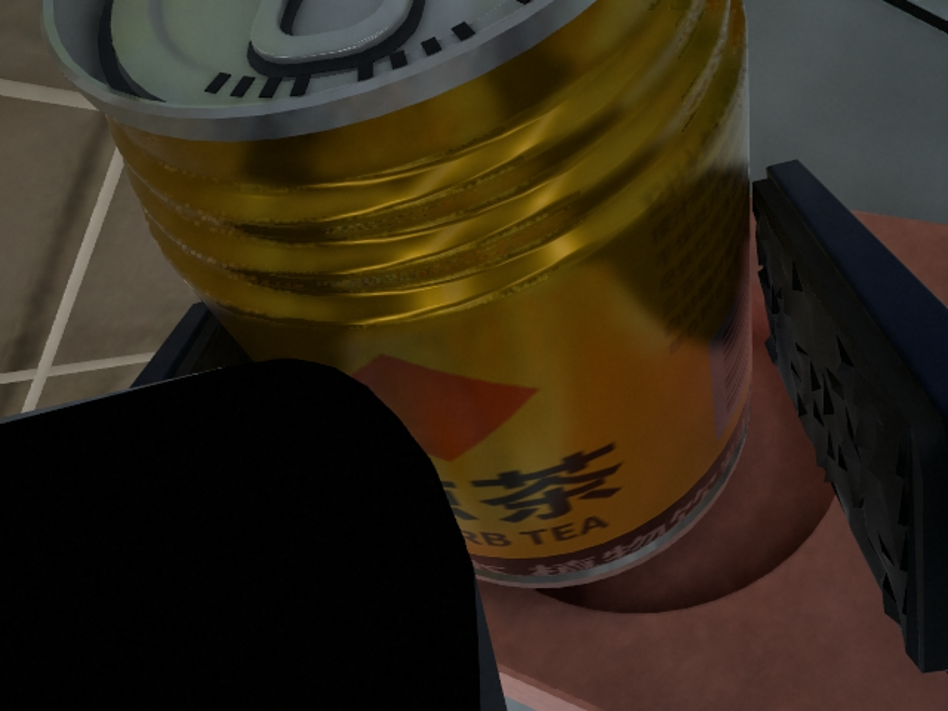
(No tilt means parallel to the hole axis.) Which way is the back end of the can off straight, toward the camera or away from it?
Toward the camera, by 2.0°.
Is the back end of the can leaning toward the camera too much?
Yes
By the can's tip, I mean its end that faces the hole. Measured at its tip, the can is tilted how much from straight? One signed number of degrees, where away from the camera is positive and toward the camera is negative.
+2.0°
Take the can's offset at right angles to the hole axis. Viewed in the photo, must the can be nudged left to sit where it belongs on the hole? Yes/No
No
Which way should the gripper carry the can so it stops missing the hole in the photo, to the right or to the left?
It should carry it to the right.
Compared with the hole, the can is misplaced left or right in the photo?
Left
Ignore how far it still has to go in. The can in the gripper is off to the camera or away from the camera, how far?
Away from the camera, 3.5 mm.
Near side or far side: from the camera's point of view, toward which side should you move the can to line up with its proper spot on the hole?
Near side
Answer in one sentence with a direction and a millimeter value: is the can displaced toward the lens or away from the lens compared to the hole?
It is displaced 3.5 mm away from the lens.
